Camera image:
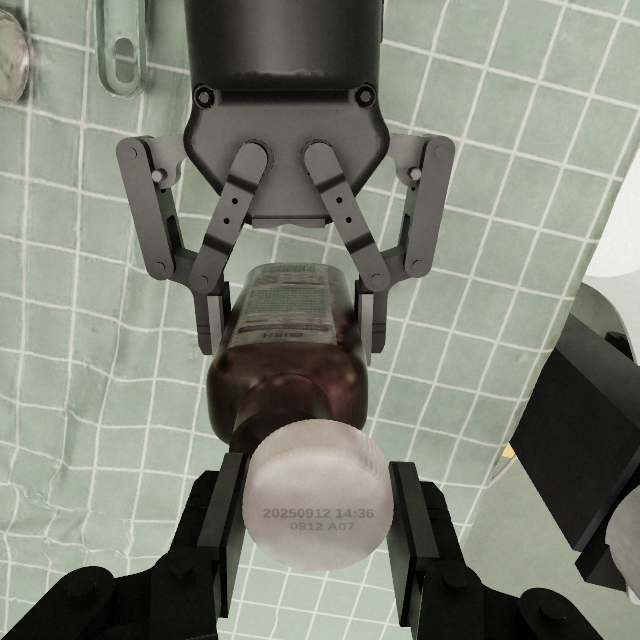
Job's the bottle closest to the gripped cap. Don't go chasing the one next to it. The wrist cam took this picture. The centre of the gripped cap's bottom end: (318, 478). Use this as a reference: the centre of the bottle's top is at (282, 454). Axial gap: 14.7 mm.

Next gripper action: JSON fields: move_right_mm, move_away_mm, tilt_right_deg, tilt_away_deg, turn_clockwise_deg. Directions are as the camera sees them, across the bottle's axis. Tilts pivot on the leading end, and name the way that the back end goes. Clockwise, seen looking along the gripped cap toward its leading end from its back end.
{"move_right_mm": -11.2, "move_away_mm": 2.6, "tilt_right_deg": 1, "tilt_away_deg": 0, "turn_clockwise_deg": 0}
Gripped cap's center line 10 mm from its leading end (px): (317, 502)
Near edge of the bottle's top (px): (283, 407)
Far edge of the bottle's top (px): (281, 498)
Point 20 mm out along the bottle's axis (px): (278, 497)
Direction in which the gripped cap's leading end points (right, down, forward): [0.01, -0.37, 0.93]
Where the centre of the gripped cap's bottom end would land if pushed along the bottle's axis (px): (317, 449)
